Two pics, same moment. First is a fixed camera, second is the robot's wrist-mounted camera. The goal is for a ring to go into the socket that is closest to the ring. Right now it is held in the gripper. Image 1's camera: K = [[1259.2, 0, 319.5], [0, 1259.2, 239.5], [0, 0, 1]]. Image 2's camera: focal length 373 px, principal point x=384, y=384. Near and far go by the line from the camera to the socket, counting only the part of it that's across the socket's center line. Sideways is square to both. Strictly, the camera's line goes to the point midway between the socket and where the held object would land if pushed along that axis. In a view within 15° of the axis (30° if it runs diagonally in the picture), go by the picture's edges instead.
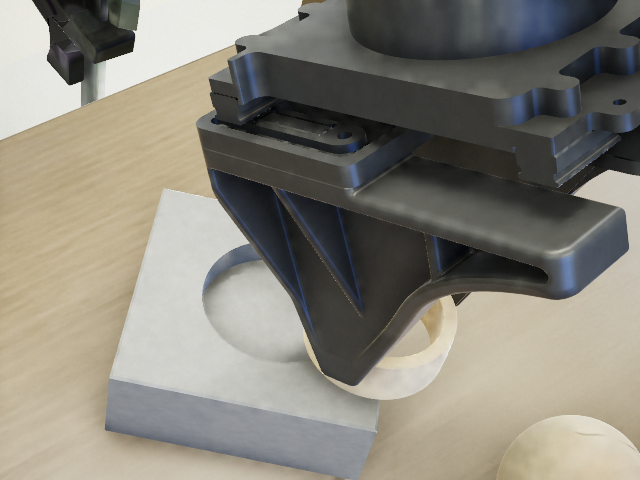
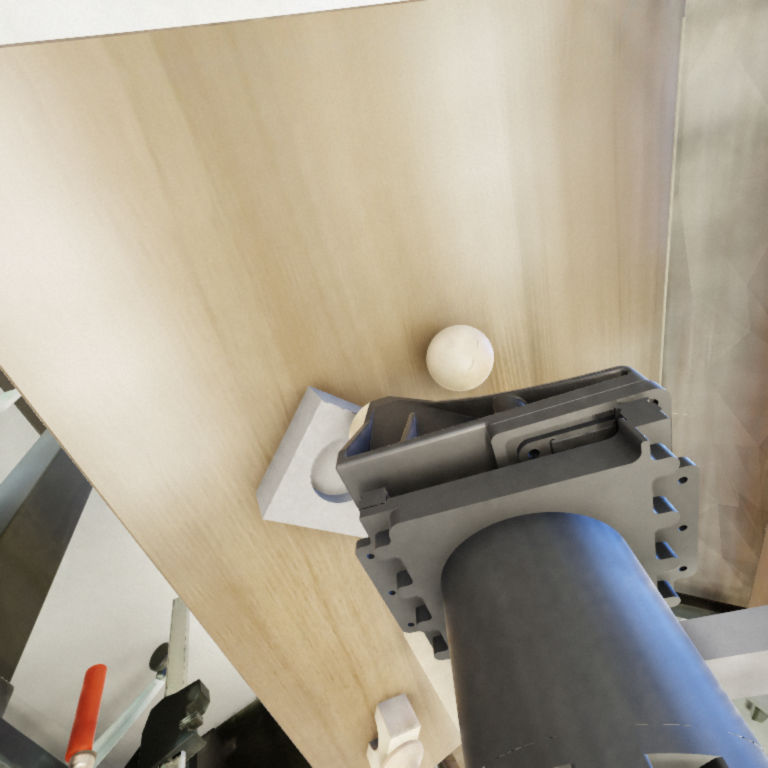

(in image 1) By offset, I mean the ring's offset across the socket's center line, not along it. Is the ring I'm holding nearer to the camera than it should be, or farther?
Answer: It's nearer than it should be.
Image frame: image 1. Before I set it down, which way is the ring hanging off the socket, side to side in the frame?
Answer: Right
